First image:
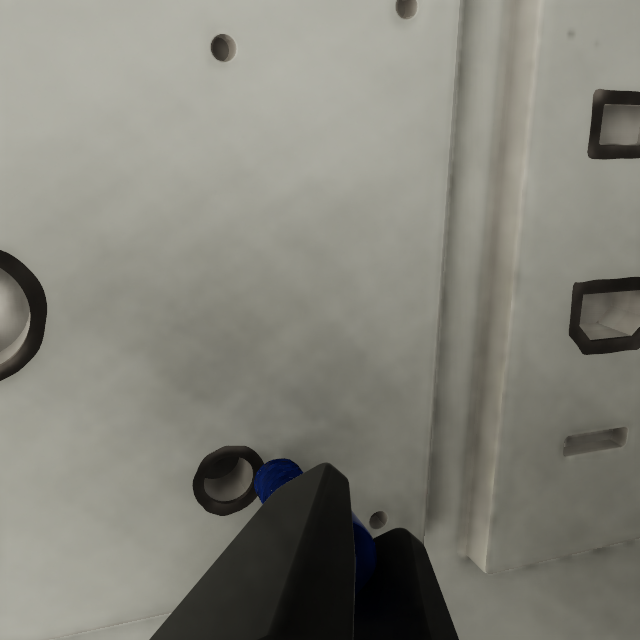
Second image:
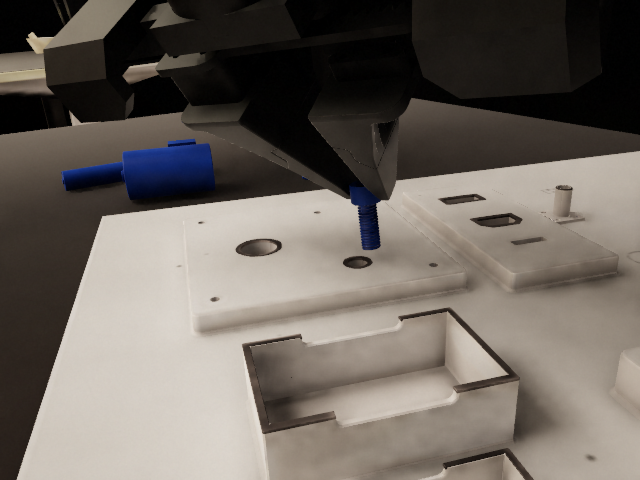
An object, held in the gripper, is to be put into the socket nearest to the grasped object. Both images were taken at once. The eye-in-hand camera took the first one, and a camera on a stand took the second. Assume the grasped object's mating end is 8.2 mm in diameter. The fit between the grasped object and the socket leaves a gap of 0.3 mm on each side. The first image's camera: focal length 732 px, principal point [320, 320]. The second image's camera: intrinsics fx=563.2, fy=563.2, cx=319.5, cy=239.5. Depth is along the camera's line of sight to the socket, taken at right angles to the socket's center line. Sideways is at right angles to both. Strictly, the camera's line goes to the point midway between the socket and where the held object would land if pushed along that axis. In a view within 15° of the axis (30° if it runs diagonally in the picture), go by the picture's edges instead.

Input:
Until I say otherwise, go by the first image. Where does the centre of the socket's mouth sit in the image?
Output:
[229, 480]
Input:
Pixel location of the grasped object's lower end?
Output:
[277, 479]
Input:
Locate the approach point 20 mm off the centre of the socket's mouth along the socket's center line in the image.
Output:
[264, 542]
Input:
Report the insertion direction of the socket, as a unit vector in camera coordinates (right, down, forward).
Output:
[-0.37, -0.26, 0.89]
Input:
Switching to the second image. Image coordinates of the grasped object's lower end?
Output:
[371, 246]
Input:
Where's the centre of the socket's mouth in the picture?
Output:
[357, 262]
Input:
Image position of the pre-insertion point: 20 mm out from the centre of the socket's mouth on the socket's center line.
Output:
[356, 218]
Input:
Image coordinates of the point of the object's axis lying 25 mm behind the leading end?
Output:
[365, 190]
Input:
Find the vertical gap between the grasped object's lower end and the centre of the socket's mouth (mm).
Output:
5.4 mm
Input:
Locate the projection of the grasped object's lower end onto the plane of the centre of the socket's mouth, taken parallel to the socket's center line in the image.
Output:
[371, 258]
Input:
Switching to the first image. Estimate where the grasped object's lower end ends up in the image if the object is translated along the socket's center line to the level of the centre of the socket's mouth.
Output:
[268, 465]
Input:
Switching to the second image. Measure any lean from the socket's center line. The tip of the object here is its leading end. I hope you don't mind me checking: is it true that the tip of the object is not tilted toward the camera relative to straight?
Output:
No
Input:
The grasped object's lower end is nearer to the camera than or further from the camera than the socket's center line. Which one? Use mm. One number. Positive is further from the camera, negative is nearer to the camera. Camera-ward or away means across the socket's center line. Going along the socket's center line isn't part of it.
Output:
3.7
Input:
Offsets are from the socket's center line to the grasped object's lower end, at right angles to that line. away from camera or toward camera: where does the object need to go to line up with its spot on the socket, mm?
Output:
toward camera, 3.7 mm
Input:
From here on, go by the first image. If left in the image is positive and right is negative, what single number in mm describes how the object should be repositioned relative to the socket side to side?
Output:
+6.8 mm
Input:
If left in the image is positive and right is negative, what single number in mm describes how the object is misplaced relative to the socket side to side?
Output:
-6.8 mm
